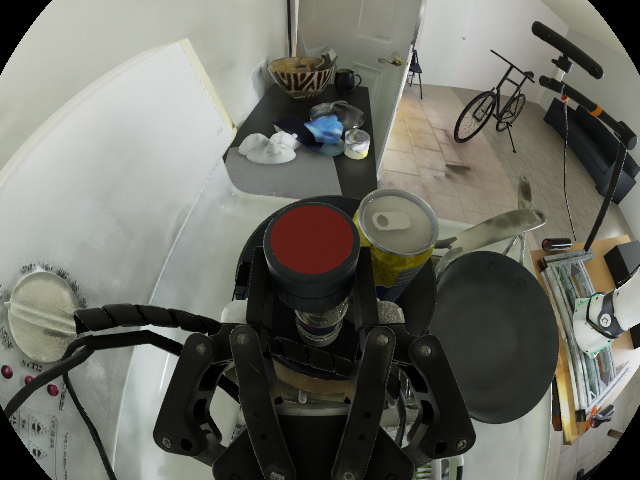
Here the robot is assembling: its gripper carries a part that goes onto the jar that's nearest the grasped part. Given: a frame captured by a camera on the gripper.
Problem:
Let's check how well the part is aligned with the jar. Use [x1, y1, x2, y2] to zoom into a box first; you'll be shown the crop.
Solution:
[230, 220, 380, 370]
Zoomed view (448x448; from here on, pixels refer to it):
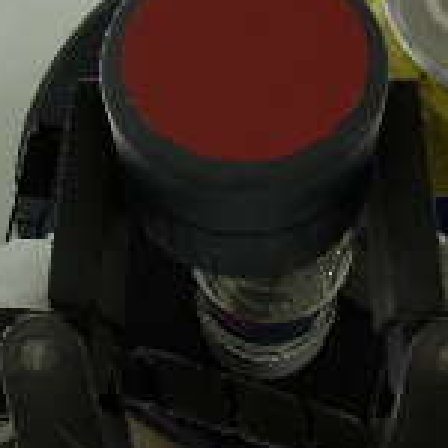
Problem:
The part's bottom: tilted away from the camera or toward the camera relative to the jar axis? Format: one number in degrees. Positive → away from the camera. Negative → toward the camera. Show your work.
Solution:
If it were straight, the part would be seen about 26° from end-on
It's seen about 26° from end-on
Its top leans 26 - 26 = 0°
Final answer: 0
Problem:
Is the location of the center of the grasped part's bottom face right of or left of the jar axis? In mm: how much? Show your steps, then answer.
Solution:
Bottom at (247, 159), jar at (272, 221)
Gap along the axis ≈ 42.0 mm
Pushed straight on, it lands at (248, 240)
Its miss has a component of 23.2 px left
Scale that way ≈ 4.4 px/mm
Offset = 23.2 / 4.4 = 5.3 mm
Final answer: left, 5.3 mm
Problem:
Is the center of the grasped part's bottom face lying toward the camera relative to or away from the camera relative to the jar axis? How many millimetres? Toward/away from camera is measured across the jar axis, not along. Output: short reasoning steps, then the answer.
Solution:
Bottom at (247, 159), jar at (272, 221)
Gap along the axis ≈ 42.0 mm
Pushed straight on, it lands at (248, 240)
Its miss has a component of 20.0 px toward the camera
Scale that way ≈ 4.08 px/mm
Offset = 20.0 / 4.08 = 4.9 mm
Final answer: toward, 4.9 mm
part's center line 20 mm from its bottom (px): (245, 101)
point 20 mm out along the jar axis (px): (274, 185)
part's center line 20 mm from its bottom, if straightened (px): (246, 102)
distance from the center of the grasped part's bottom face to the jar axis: 7.2 mm
